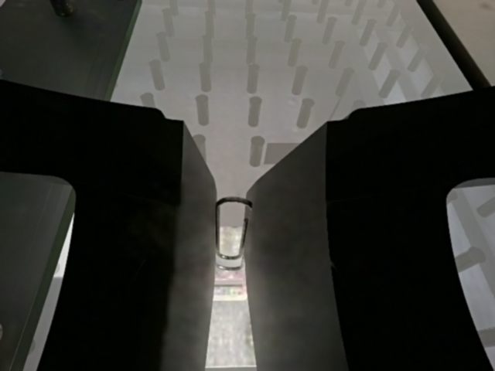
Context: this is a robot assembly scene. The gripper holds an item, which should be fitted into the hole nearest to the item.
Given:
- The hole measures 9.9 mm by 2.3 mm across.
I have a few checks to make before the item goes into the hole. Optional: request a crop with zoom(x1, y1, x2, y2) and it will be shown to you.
zoom(180, 200, 280, 300)
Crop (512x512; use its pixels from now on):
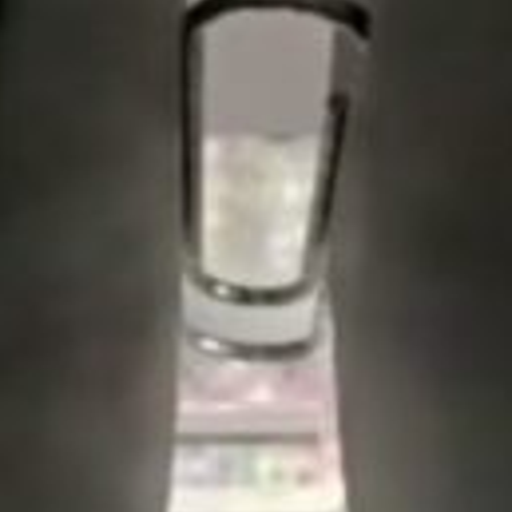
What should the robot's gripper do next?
Turn the item 6° anticlockwise, as seen from its top. Then push it straight in.
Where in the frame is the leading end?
[245, 354]
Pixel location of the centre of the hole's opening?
[235, 422]
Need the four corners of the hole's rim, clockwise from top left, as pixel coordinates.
[144, 401], [326, 400], [326, 442], [142, 444]
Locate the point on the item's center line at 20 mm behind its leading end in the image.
[258, 187]
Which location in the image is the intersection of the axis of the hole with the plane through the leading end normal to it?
[236, 362]
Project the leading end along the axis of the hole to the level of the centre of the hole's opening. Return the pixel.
[244, 414]
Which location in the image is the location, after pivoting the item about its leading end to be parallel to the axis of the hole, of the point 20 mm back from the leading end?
[250, 188]
